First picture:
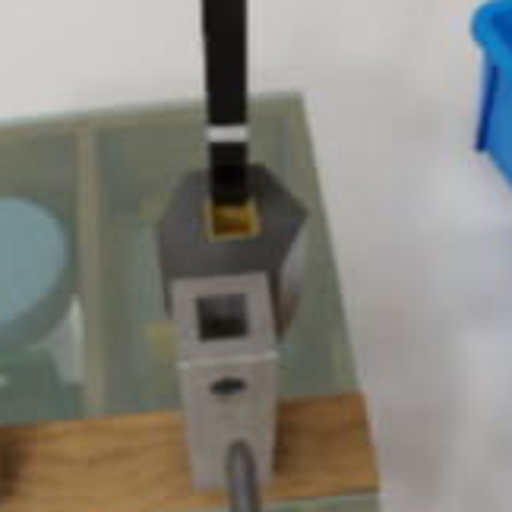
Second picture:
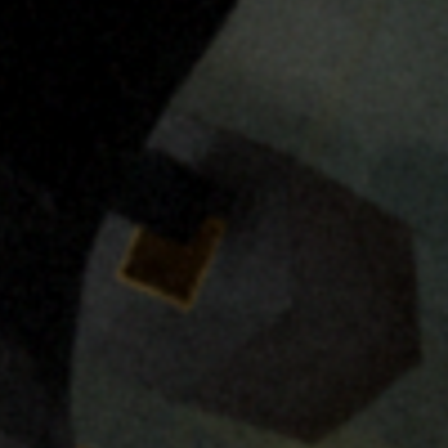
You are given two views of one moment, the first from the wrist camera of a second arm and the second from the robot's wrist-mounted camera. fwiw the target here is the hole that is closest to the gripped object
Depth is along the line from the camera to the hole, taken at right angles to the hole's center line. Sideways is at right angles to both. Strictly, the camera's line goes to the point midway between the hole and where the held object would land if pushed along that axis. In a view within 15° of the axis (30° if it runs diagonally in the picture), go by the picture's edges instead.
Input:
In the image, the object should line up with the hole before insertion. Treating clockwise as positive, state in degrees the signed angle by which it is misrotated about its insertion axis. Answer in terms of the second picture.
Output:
+6°
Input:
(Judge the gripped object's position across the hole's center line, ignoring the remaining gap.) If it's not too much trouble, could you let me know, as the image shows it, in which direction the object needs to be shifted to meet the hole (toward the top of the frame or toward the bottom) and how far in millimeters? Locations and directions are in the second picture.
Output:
Toward the bottom of the frame, 6 mm
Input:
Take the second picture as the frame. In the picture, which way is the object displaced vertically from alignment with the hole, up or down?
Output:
Up
